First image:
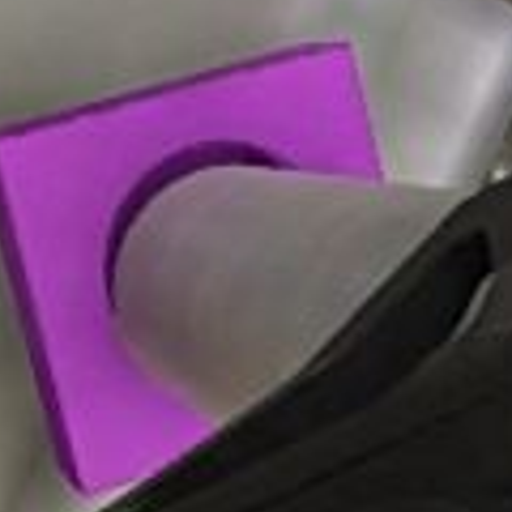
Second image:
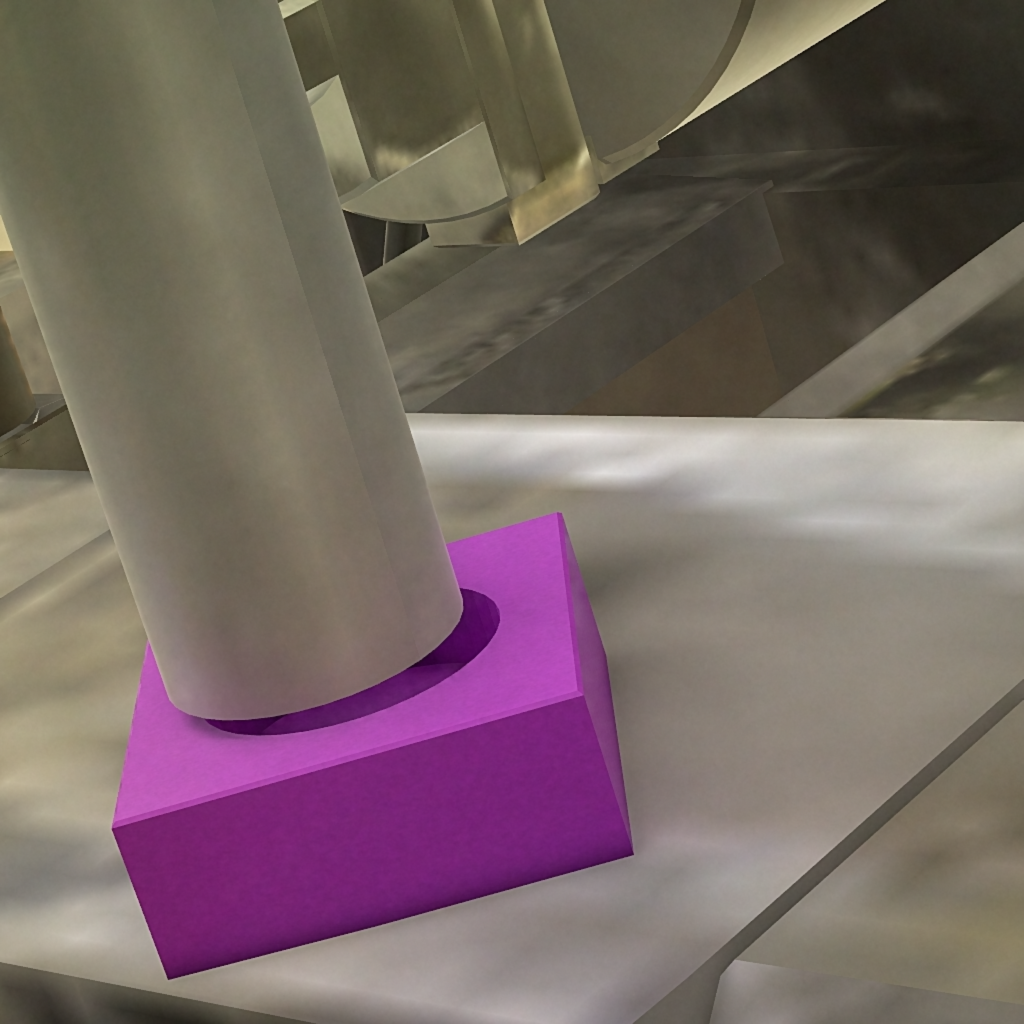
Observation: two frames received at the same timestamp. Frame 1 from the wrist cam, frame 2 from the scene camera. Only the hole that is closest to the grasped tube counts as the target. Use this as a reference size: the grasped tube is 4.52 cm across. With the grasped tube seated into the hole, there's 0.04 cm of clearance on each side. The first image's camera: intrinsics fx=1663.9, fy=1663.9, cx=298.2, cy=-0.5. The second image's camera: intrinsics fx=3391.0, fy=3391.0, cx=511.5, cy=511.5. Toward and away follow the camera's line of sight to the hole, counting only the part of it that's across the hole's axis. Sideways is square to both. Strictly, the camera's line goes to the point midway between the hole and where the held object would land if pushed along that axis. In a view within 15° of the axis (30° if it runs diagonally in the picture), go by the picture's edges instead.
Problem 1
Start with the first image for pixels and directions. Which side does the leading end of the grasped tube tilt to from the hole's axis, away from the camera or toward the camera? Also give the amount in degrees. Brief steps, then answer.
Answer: If it were straight, the grasped tube would be seen about 18° from end-on
It's seen about 18° from end-on
Its tail end leans 18 - 18 = 0°
So: 0°
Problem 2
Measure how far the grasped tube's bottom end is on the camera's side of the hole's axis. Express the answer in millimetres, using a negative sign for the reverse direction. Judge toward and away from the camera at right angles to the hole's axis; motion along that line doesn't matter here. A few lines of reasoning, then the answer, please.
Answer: The first image: leading end at [231, 287], hole at [224, 262]
The second image: leading end at [314, 644], hole at [349, 658]
Let g be the gap along the axis, d the offset away from the first image's camera, and s the offset downward in the first image
s ≈ 3.8 mm
In the first image it looks 2.9 mm out along the axis: 0.3 g + 0.95 d - 0.02 s = 2.9
In the second image it looks 3.5 mm out along the axis: 0.93 g - 0.25 d + 0.26 s = 3.5
Solving: g = 3.3 mm, d = 2.1 mm
So: -2.1
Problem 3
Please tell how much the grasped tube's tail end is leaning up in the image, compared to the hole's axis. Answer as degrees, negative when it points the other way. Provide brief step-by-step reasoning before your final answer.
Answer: Leading end at [231, 287]
50 mm back along its center line: [325, 319]
If it were straight, that would be at [322, 325]
The difference has a component of 6.2 px up in the image
At about 6.41 px/mm, that's 6.2 / 6.41 = 1.0 mm
Its tail end leans asin(1.0 / 50) = 1° that way, so its leading end points down in the image
So: 1
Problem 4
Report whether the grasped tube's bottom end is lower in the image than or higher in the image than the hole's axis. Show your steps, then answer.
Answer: Leading end at [231, 287], hole at [224, 262]
Gap along the axis ≈ 3.3 mm
Pushed straight in, it lands at [226, 285]
Its miss has a component of 20.3 px down in the image
Scale that way ≈ 5.38 px/mm
Offset = 20.3 / 5.38 = 3.8 mm
So: lower
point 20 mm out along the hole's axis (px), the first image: [256, 274]
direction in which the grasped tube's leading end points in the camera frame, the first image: [-0.33, 0.06, 0.94]
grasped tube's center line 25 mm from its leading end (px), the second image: [264, 491]
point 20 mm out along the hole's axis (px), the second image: [307, 536]
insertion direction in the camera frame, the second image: [0.28, 0.90, 0.34]
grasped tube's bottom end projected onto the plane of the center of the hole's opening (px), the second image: [321, 664]
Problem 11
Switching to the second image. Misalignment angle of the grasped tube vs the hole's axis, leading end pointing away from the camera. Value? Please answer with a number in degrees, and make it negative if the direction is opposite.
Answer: 1
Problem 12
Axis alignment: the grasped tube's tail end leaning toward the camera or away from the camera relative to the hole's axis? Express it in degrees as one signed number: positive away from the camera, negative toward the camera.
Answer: -1
